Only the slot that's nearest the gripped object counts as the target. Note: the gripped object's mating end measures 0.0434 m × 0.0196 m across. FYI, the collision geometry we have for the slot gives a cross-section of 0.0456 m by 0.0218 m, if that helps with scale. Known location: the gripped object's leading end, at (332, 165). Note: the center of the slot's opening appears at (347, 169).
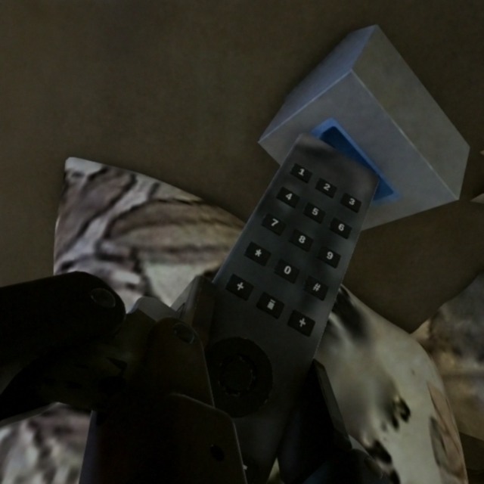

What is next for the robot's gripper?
Roll the gripped object 19 deg clockwise, as seen from its rear end. Shift the gripped object 7.5 mm to the right. Then push it straight in.

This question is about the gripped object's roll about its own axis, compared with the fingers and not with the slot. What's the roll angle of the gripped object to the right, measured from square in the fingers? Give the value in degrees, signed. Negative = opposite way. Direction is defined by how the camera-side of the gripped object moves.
-11

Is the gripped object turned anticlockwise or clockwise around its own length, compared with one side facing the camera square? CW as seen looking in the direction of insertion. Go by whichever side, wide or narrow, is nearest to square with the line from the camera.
clockwise

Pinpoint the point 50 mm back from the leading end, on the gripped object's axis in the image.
(296, 242)

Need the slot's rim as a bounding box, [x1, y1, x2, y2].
[310, 126, 392, 200]

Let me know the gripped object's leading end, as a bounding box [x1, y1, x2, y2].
[294, 131, 379, 191]

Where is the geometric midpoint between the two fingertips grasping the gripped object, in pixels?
(244, 340)

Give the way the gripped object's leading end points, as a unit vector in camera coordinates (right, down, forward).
[0.42, -0.75, 0.51]

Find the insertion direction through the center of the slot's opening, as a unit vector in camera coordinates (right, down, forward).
[0.44, -0.74, 0.51]

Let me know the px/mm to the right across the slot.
2.1

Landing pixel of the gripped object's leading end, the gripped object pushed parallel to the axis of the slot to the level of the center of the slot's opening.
(333, 163)

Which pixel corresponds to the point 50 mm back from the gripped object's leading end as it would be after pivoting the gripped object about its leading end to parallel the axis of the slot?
(294, 241)
